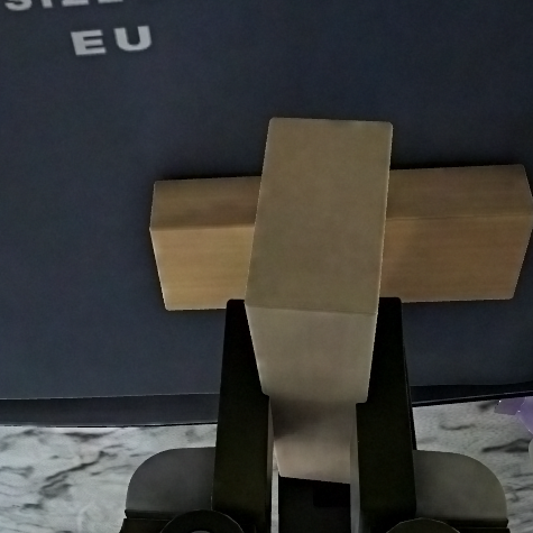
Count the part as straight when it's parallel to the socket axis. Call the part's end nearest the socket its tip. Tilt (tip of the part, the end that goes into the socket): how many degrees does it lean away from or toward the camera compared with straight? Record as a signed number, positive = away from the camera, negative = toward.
15°

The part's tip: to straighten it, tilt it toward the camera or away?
Toward, by 15°.

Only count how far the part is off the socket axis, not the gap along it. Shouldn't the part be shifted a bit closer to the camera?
Yes

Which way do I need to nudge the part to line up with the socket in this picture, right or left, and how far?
Right, 5 mm

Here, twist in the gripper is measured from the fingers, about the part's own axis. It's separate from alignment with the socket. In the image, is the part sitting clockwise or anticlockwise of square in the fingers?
clockwise

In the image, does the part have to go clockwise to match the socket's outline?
No.

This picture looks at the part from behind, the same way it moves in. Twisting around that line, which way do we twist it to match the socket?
Counterclockwise.

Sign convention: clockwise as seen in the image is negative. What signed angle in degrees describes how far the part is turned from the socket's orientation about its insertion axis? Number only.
-7
